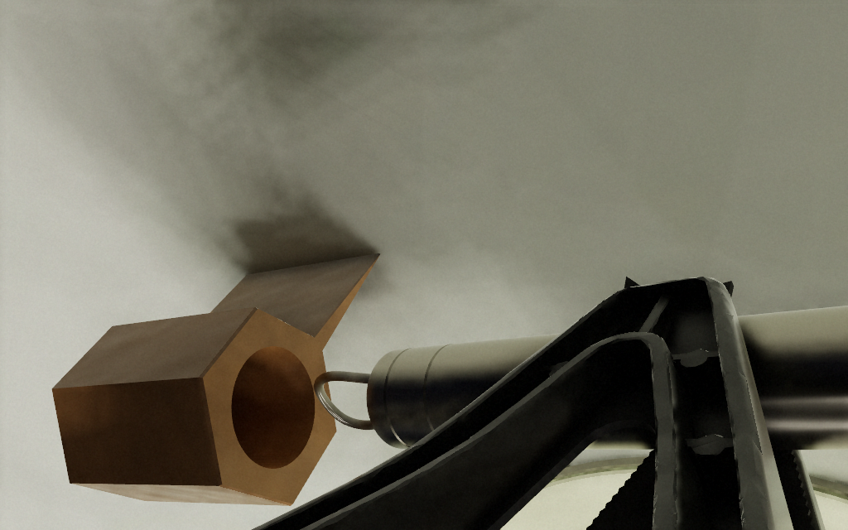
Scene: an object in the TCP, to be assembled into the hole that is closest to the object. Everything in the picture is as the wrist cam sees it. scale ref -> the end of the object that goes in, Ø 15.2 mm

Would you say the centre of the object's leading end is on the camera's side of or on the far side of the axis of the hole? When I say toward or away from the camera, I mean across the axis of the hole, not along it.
far side
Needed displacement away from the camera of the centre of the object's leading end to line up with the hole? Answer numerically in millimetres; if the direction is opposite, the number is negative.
-6.0
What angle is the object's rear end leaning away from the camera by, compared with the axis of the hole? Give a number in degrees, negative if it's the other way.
-7
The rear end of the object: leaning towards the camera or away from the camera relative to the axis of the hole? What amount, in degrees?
towards, 7°
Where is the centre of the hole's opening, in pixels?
[275, 406]
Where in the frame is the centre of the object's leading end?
[322, 402]
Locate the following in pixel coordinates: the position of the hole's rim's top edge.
[274, 346]
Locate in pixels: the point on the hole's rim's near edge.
[231, 408]
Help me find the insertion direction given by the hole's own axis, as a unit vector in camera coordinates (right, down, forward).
[-0.84, 0.12, 0.54]
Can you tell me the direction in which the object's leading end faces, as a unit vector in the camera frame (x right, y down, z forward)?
[-0.76, 0.14, 0.63]
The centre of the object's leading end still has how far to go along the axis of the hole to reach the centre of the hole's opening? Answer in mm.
5.0 mm
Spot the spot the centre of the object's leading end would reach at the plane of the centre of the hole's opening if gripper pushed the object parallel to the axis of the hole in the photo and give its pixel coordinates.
[299, 403]
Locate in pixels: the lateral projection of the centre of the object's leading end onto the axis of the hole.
[298, 405]
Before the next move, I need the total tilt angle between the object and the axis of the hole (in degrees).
7°
